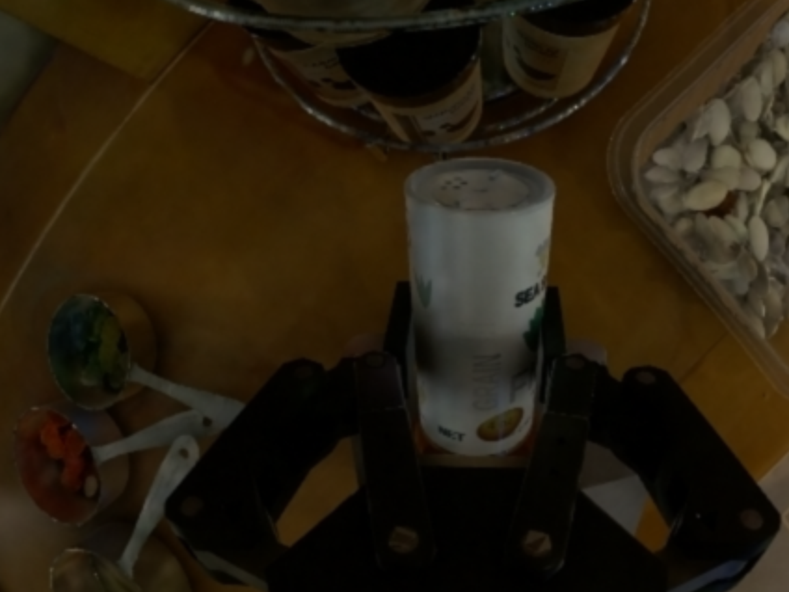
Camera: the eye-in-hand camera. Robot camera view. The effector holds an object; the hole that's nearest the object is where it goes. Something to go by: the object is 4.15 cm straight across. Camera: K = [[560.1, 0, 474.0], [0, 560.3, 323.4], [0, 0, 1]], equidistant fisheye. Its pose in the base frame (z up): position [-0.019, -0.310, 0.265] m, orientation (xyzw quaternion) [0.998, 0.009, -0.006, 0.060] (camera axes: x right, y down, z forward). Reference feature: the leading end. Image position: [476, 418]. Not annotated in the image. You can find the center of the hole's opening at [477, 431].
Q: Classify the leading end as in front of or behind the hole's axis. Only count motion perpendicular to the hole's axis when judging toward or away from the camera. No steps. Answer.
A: Behind
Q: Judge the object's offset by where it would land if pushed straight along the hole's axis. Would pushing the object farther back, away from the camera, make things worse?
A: Yes
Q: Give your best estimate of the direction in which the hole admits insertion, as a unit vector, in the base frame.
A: [0.00, -0.90, -0.43]
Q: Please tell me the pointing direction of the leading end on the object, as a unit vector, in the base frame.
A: [0.00, -0.87, -0.49]
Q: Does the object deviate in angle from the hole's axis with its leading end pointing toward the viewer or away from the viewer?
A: Away
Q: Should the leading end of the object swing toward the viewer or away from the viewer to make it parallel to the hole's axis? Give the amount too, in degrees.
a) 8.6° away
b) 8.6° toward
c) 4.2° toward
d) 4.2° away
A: c
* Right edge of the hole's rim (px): [540, 431]
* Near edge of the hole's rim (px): [476, 477]
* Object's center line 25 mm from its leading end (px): [477, 366]
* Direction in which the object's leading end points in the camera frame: [-0.01, 0.81, 0.59]
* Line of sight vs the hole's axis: 46.9°
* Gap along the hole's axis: 1.6 mm
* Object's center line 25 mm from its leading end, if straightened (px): [476, 363]
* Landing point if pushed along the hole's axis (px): [476, 421]
